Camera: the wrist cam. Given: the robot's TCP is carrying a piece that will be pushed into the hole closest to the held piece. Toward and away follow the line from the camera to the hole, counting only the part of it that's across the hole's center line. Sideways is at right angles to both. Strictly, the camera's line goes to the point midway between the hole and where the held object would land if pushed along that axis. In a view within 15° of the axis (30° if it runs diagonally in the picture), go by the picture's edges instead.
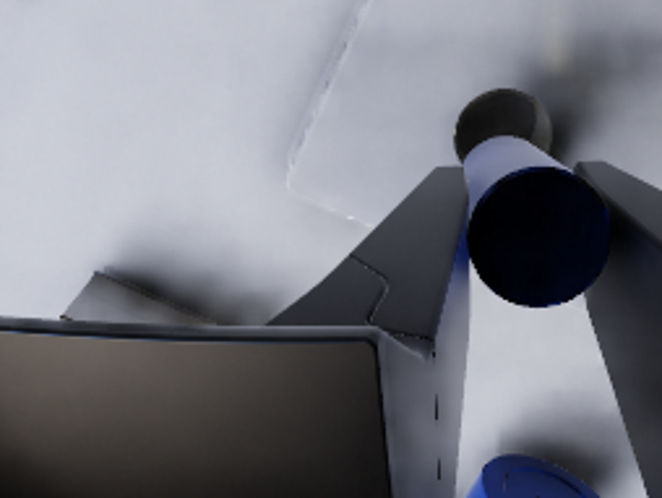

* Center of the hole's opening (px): [503, 137]
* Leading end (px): [505, 182]
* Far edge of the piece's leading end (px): [527, 222]
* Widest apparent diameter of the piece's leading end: 94 px
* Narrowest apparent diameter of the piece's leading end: 92 px
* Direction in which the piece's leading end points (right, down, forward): [-0.02, -0.03, 1.00]
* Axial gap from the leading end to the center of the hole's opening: 2.2 mm
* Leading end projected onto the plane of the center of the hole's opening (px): [503, 179]
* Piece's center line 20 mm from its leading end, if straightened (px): [526, 223]
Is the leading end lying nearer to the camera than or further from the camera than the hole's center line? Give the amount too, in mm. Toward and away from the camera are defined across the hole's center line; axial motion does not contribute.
6.6 mm further
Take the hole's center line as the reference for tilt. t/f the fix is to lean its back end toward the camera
false
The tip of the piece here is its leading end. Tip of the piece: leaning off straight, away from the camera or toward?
Away
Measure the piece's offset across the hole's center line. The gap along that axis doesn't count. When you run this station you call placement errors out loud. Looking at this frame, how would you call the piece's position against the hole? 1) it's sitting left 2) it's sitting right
1
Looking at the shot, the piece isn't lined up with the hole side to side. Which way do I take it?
Right
